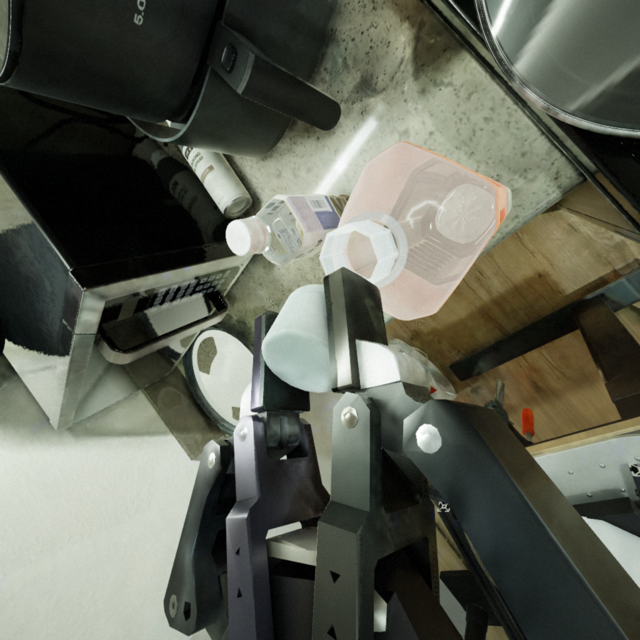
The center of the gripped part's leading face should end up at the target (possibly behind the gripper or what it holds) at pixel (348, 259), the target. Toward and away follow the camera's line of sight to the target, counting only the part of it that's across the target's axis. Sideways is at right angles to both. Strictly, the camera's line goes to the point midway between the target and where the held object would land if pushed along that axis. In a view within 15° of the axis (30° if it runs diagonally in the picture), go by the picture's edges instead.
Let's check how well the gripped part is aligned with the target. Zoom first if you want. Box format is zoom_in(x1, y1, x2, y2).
zoom_in(200, 230, 450, 480)
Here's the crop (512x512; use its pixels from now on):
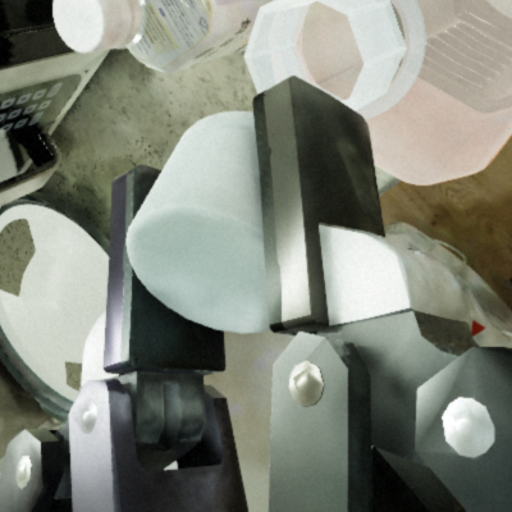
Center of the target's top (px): (304, 59)
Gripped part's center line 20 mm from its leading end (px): (219, 262)
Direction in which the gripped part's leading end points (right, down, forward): [0.30, -0.65, 0.70]
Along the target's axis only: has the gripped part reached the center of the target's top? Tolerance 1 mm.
No
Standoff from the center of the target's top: 15 mm
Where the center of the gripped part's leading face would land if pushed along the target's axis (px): (292, 158)
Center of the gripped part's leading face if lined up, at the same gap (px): (265, 74)
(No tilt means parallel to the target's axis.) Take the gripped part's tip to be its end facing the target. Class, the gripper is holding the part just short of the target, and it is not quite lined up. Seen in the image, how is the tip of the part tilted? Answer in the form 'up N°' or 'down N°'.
up 23°
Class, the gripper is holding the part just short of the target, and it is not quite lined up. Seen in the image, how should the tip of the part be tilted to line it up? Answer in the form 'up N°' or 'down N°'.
down 23°
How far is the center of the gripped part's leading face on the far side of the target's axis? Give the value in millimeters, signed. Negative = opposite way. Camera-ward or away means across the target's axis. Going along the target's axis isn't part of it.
13
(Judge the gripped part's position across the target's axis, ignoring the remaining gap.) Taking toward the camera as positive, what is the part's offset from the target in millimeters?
-13 mm
